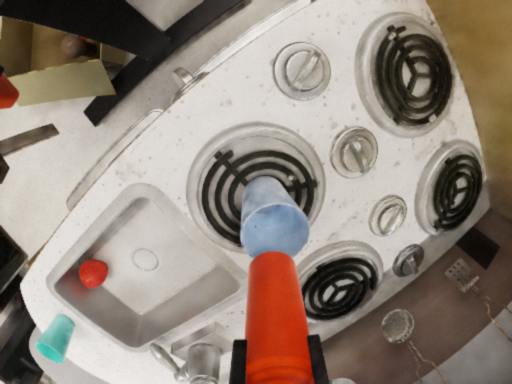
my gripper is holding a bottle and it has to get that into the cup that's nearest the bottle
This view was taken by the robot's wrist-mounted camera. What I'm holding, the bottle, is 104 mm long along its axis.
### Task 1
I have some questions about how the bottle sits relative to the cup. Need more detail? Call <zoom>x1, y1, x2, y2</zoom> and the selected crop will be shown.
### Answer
<zoom>120, 114, 390, 384</zoom>
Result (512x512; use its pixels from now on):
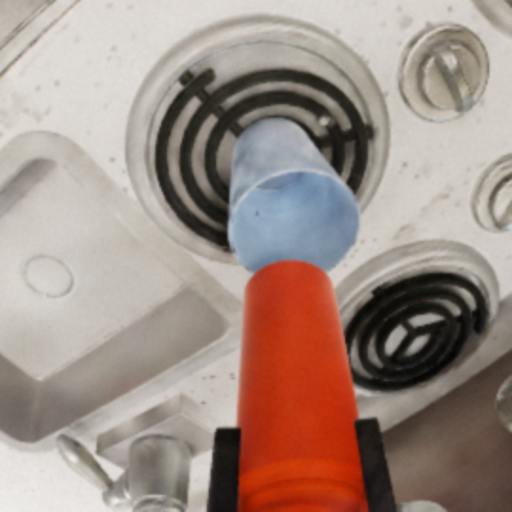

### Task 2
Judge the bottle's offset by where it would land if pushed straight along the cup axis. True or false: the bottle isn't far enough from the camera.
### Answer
False

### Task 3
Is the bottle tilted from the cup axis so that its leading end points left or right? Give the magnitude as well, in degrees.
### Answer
Right, 7 degrees

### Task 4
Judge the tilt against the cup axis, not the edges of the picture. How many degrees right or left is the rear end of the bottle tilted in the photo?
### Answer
7° left.

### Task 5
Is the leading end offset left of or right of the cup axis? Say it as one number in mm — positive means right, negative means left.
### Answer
-9.0

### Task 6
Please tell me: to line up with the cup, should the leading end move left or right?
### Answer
Right

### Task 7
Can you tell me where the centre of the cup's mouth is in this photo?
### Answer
x=295, y=230

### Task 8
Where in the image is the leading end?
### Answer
x=289, y=294

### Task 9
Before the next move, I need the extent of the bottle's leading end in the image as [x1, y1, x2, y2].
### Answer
[243, 257, 334, 327]

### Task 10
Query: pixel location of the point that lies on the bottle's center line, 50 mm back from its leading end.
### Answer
x=296, y=401

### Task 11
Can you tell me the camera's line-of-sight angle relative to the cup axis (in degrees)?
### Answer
33 degrees

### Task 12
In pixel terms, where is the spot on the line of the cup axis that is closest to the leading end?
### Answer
x=299, y=241

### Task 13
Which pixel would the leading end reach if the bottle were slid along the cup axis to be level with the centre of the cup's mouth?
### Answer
x=285, y=282
